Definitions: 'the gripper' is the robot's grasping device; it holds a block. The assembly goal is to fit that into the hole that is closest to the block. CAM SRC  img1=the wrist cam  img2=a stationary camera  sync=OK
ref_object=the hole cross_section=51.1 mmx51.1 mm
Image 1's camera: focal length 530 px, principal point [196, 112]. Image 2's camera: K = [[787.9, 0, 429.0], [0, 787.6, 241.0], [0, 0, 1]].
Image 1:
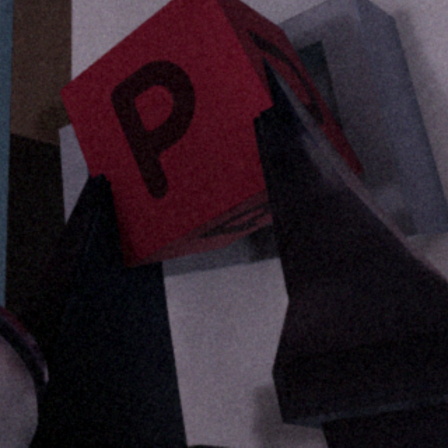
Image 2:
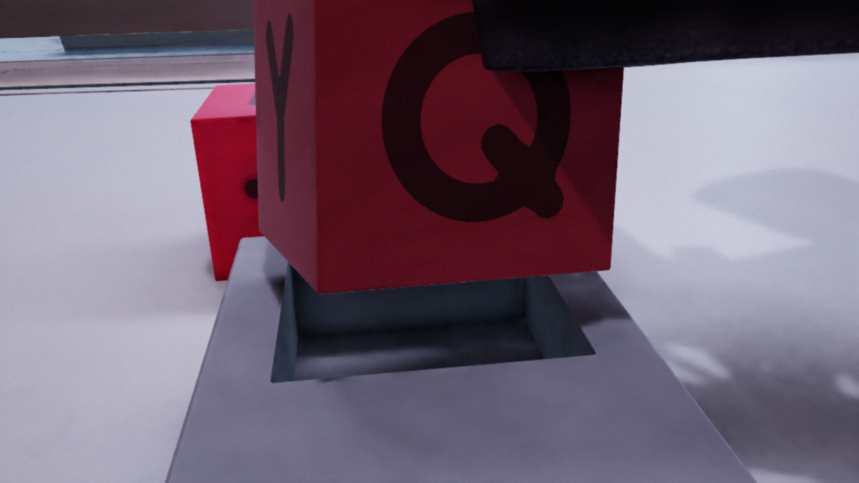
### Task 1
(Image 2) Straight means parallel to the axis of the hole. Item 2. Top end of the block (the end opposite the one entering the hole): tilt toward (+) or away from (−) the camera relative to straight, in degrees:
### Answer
-10°

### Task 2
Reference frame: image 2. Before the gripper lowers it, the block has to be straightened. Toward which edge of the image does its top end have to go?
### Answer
Left

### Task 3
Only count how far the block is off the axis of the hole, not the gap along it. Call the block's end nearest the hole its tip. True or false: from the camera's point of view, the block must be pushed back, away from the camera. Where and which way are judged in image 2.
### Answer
False

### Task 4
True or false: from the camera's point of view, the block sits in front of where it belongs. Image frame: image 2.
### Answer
False
